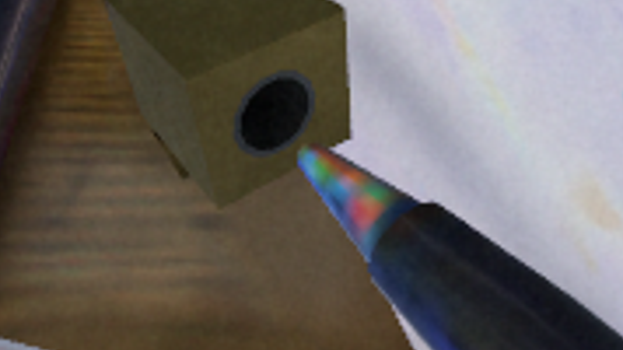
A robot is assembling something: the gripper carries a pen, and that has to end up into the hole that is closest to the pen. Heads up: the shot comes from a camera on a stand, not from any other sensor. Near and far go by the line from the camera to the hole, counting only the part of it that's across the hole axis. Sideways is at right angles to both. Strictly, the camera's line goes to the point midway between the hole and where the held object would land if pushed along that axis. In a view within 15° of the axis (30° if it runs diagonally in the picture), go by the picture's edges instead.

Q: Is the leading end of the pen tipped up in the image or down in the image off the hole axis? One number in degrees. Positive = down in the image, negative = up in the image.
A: 0
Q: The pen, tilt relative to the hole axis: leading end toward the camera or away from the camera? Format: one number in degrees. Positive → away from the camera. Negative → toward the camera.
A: -1
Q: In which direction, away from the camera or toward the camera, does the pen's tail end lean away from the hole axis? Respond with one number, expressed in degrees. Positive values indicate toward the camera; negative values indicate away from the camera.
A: -1
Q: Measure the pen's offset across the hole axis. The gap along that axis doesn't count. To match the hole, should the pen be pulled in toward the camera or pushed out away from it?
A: Pushed out
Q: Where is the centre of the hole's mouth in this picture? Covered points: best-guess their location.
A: [275, 115]
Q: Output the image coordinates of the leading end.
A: [302, 147]
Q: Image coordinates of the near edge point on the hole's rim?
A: [252, 94]
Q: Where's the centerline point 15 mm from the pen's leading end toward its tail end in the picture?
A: [385, 222]
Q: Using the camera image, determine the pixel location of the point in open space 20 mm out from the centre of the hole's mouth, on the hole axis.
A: [367, 196]
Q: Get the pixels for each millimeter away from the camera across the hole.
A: 5.0
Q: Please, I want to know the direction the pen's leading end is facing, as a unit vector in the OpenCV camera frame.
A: [-0.54, -0.48, 0.69]
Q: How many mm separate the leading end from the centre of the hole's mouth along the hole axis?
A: 11.2 mm
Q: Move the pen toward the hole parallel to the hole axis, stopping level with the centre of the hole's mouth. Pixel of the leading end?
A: [255, 105]
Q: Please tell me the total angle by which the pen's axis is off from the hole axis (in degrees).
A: 1°
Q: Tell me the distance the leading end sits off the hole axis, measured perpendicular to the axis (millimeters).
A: 4.2 mm
